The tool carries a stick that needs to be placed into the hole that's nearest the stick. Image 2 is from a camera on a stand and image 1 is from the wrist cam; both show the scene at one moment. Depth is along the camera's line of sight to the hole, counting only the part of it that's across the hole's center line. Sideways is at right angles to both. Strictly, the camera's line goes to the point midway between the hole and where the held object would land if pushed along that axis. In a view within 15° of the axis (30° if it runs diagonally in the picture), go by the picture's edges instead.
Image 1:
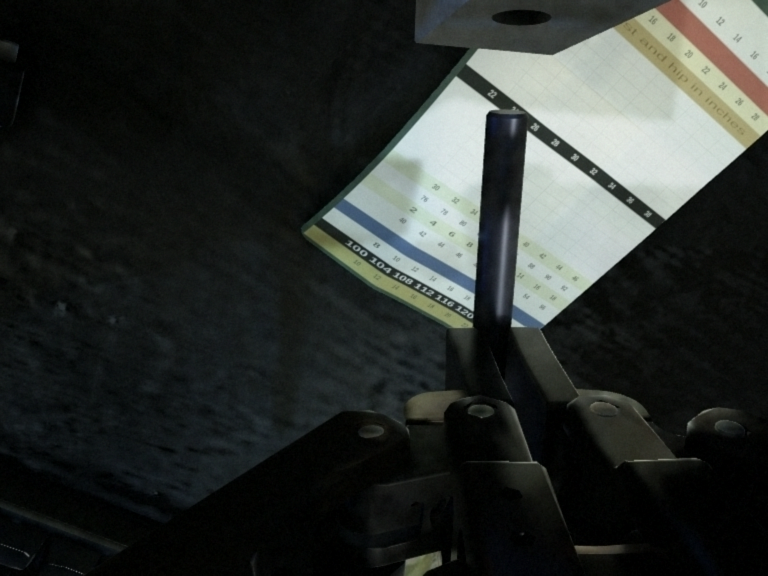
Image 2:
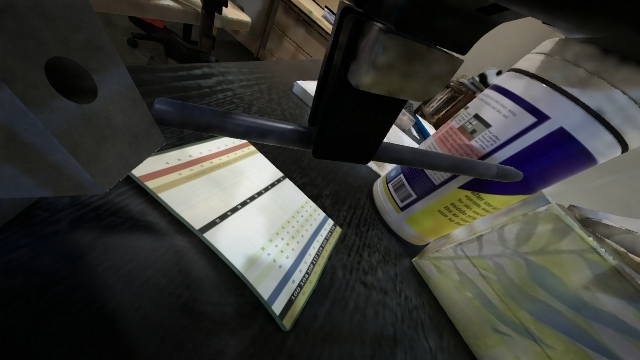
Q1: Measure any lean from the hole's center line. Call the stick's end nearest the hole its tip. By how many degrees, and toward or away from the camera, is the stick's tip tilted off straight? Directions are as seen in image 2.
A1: 8 degrees, toward the camera.
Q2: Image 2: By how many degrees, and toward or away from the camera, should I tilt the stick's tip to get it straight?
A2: 8 degrees, away from the camera.
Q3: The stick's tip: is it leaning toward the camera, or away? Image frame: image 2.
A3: toward
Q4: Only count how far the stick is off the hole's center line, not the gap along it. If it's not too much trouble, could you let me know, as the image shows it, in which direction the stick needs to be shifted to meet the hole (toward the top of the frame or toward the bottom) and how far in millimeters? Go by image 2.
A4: Toward the top of the frame, 7.9 mm
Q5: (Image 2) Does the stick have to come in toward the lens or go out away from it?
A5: in
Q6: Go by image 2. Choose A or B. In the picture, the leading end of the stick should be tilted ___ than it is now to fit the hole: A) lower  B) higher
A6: A
